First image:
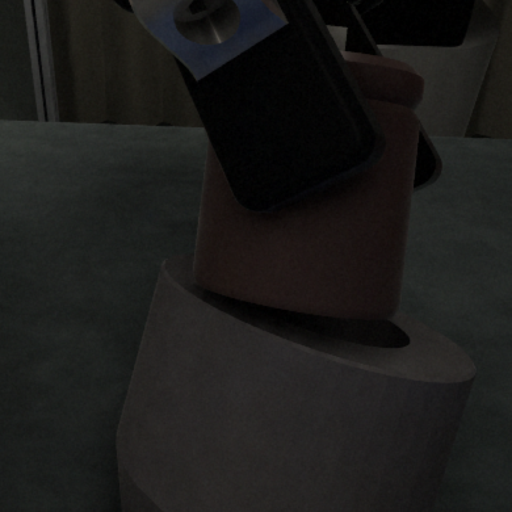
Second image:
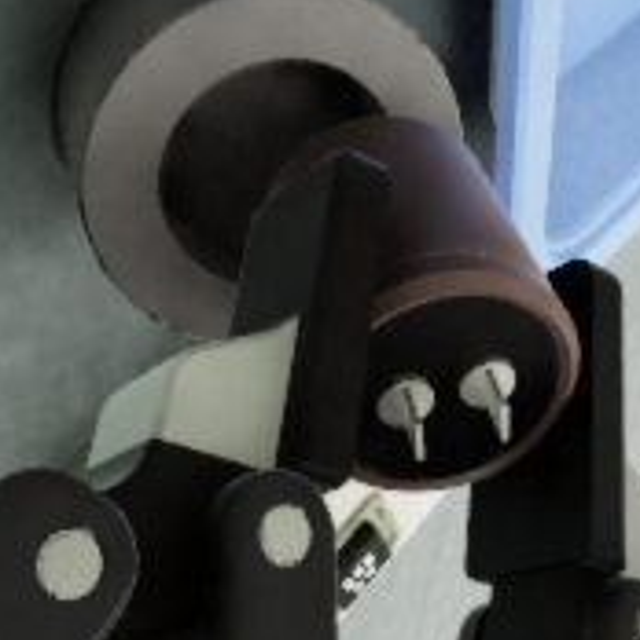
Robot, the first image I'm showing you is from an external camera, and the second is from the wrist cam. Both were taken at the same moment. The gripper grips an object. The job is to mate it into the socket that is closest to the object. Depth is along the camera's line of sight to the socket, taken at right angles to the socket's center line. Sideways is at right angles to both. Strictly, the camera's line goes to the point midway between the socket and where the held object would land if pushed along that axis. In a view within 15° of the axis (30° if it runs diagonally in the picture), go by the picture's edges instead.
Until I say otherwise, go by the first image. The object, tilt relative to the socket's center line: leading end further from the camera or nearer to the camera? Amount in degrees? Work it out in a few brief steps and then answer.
Leading end at [290, 296]
10 mm back along its center line: [297, 236]
If it were straight, that would be at [307, 239]
The difference has a component of 0.7 px further from the camera
At about 0.85 px/mm, that's 0.7 / 0.85 = 0.8 mm
Its rear end leans asin(0.8 / 10) = 5° that way, so its leading end points nearer to the camera
=> 5° nearer
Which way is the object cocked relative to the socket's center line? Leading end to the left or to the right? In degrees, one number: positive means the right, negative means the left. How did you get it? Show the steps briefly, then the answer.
Leading end at [290, 296]
10 mm back along its center line: [297, 236]
If it were straight, that would be at [307, 239]
The difference has a component of 10.0 px to the left
At about 6.39 px/mm, that's 10.0 / 6.39 = 1.6 mm
Its rear end leans asin(1.6 / 10) = 9° that way, so its leading end points to the right
=> 9
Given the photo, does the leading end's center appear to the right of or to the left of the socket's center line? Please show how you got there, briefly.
Leading end at [290, 296], socket at [308, 305]
Gap along the axis ≈ 3.5 mm
Pushed straight in, it lands at [285, 315]
Its miss has a component of 19.7 px to the left
Scale that way ≈ 6.13 px/mm
Offset = 19.7 / 6.13 = 3.2 mm
=> Left
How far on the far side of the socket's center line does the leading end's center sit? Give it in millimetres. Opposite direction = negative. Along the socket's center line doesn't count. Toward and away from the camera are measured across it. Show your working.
The first image: leading end at [290, 296], socket at [308, 305]
The second image: leading end at [374, 213], socket at [283, 176]
Let g be the gap along the axis, d the offset away from the first image's camera, and s the offset to the right in the first image
s ≈ -3.2 mm
In the first image it looks 0.5 mm out along the axis: 0.98 g + 0.22 d = 0.5
In the second image it looks 7.8 mm across the axis (right is positive): -0.75 d + 0.66 s = 7.8
Solving: g = 3.5 mm, d = -13.2 mm
=> -13.2
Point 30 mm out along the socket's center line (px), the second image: [348, 271]
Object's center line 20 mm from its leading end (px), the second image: [407, 296]
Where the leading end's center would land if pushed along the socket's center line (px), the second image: [366, 204]
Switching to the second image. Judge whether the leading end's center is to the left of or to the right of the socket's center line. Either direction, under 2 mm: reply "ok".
Right
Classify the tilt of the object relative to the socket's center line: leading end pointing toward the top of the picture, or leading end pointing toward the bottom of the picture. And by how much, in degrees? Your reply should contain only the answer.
8° up
